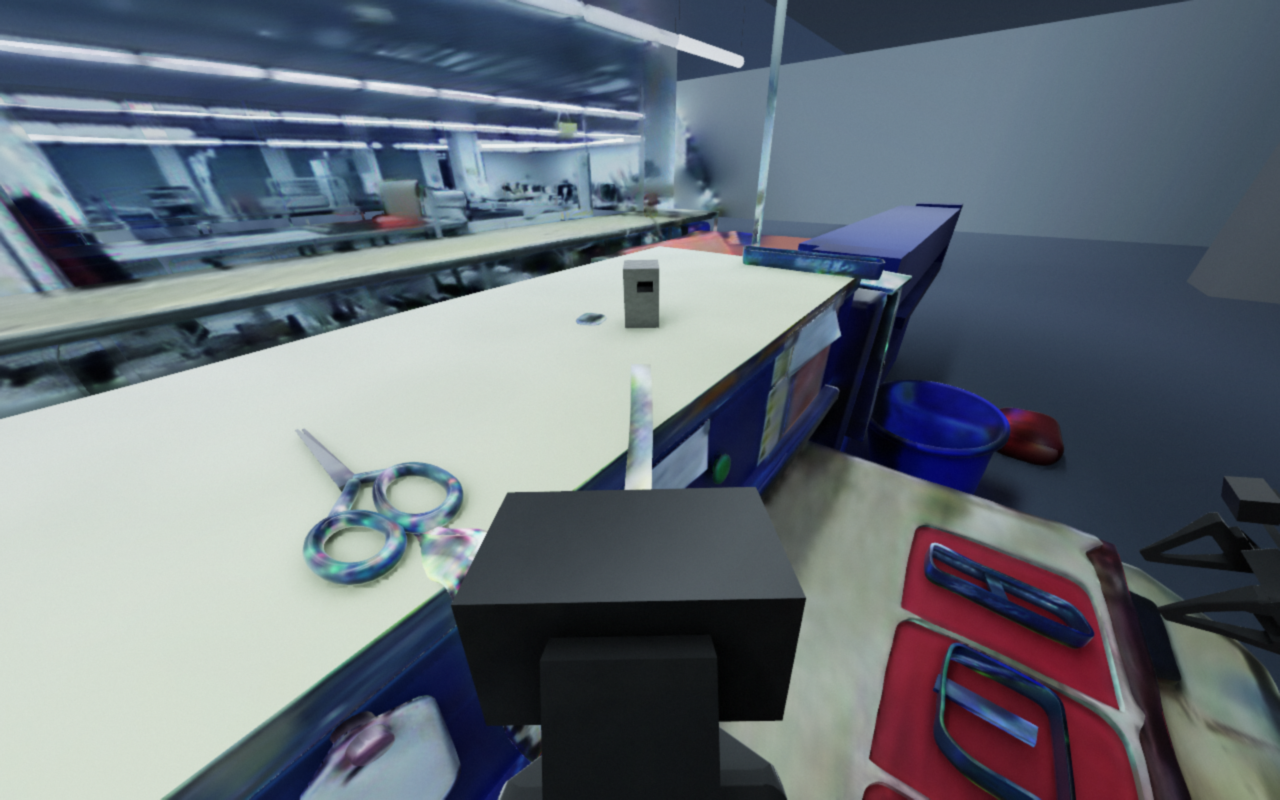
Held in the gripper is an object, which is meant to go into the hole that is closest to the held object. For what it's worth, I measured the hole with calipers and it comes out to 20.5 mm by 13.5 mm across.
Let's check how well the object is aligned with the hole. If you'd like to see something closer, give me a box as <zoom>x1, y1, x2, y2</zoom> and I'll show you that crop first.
<zoom>560, 250, 780, 470</zoom>
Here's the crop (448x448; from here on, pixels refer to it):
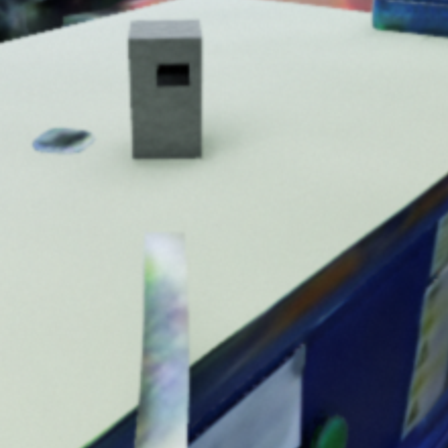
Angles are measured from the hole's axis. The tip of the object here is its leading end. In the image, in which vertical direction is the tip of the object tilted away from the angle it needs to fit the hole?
Up
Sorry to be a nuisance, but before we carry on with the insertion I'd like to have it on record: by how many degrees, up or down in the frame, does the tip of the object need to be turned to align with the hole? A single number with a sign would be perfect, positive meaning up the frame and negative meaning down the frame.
-15°
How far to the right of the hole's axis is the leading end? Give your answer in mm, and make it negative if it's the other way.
-5
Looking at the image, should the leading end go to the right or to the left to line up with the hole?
right
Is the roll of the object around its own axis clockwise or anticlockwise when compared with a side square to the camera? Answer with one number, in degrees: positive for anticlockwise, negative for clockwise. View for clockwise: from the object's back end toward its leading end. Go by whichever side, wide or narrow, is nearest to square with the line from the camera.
-6
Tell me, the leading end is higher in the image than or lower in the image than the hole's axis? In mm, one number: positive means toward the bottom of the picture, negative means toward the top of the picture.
+5
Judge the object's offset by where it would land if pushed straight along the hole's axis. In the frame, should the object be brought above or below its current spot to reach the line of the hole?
Above
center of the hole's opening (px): (173, 75)
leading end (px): (164, 239)
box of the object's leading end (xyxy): [143, 230, 184, 249]
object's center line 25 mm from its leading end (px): (165, 285)
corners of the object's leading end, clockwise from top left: (144, 230), (184, 232), (182, 249), (143, 246)
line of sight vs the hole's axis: 14°
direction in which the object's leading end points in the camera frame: [-0.01, -0.71, 0.71]
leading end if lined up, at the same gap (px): (178, 228)
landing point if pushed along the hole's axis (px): (164, 83)
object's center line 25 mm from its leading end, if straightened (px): (163, 270)
